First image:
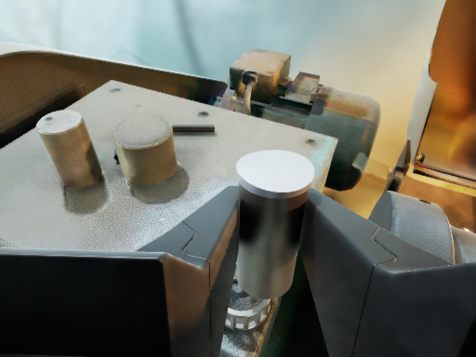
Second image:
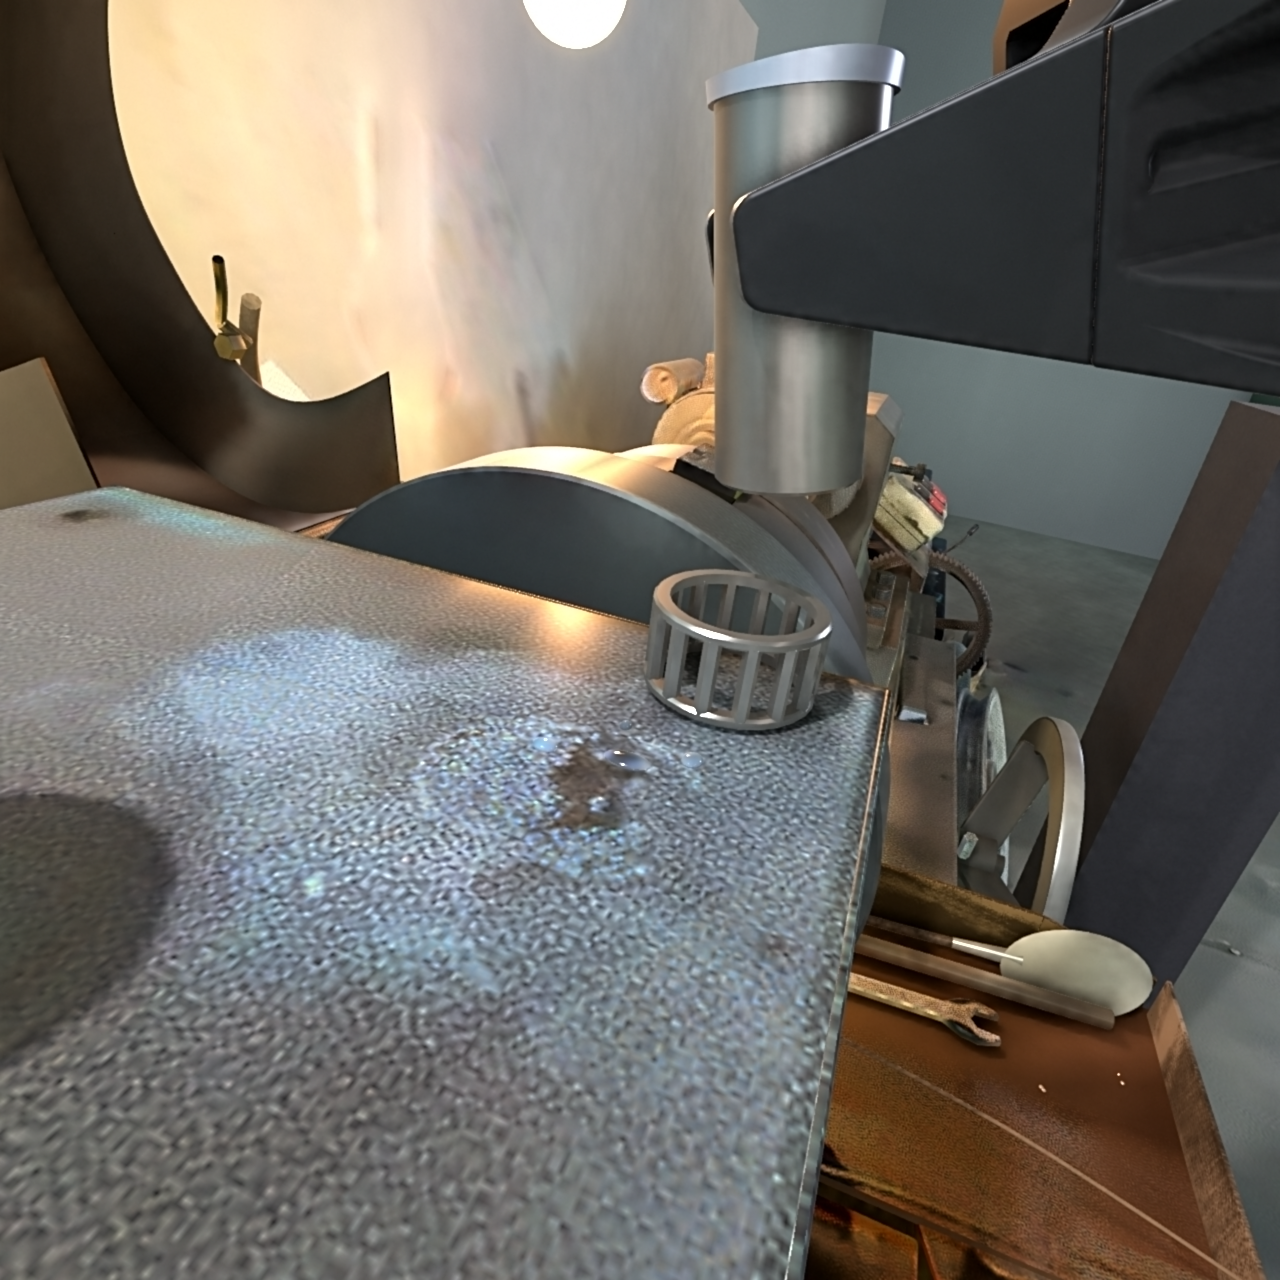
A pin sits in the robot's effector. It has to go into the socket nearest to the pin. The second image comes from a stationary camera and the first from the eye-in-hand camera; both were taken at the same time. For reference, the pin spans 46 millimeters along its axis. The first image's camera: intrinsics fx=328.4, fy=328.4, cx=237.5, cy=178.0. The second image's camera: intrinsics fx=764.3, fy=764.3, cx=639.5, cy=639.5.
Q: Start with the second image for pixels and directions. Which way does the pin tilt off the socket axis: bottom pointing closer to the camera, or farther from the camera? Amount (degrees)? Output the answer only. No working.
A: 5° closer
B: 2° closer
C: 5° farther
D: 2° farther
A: D
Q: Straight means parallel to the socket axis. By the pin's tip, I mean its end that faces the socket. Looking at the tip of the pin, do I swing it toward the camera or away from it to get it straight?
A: Toward
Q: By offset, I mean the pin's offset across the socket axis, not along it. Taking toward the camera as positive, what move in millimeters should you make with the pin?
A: 8.7 mm
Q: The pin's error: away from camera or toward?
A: Away from the camera.
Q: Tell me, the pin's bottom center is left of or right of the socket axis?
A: right
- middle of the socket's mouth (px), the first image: [241, 286]
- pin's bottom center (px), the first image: [264, 276]
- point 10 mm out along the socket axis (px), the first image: [242, 272]
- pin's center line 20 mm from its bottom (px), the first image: [268, 235]
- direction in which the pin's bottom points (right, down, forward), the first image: [-0.02, 0.83, 0.56]
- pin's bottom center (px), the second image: [786, 477]
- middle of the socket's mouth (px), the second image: [743, 602]
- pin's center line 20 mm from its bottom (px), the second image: [793, 320]
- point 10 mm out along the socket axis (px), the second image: [756, 533]
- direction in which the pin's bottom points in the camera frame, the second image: [0.05, 0.89, 0.45]
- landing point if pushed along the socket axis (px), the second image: [765, 583]
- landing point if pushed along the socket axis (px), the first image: [261, 297]
